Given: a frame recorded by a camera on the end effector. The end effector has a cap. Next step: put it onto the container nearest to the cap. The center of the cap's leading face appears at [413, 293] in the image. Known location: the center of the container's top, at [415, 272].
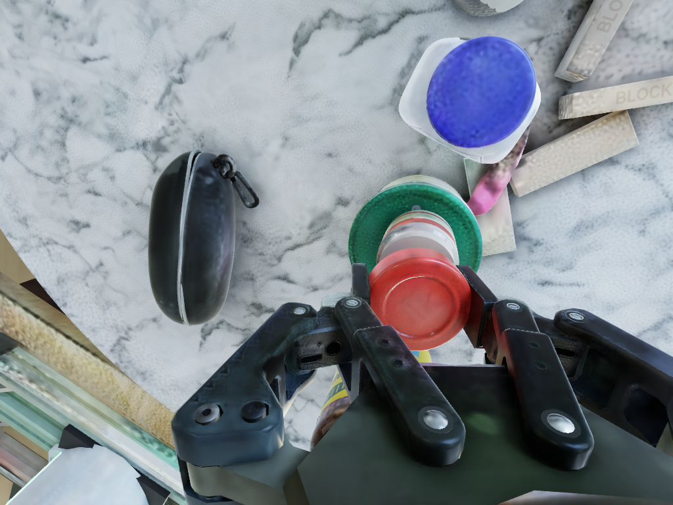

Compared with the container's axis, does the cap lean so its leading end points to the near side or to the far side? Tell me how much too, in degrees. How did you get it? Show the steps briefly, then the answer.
Leading end at [413, 293]
10 mm back along its center line: [417, 304]
If it were straight, that would be at [412, 303]
The difference has a component of 0.7 px to the far side
At about 2.14 px/mm, that's 0.7 / 2.14 = 0.3 mm
Its tail end leans asin(0.3 / 10) = 2° that way, so its leading end points to the near side
Answer: Near side, 2°

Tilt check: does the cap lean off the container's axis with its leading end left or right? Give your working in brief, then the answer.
Leading end at [413, 293]
10 mm back along its center line: [417, 304]
If it were straight, that would be at [412, 303]
The difference has a component of 5.1 px right
At about 2.43 px/mm, that's 5.1 / 2.43 = 2.1 mm
Its tail end leans asin(2.1 / 10) = 12° that way, so its leading end points left
Answer: Left

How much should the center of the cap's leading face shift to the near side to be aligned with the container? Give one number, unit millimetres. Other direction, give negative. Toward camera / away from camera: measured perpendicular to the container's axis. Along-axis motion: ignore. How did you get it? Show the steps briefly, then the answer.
Leading end at [413, 293], container at [415, 272]
Gap along the axis ≈ 25.8 mm
Pushed straight on, it lands at [415, 272]
Its miss has a component of 0.6 px to the near side
Scale that way ≈ 1.8 px/mm
Offset = 0.6 / 1.8 = 0.3 mm
Answer: -0.3
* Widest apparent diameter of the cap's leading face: 99 px
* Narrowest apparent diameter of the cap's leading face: 86 px
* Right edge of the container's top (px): [456, 277]
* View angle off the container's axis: 21°
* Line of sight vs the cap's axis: 29°
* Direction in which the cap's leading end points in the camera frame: [0.03, -0.35, 0.93]
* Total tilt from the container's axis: 12°
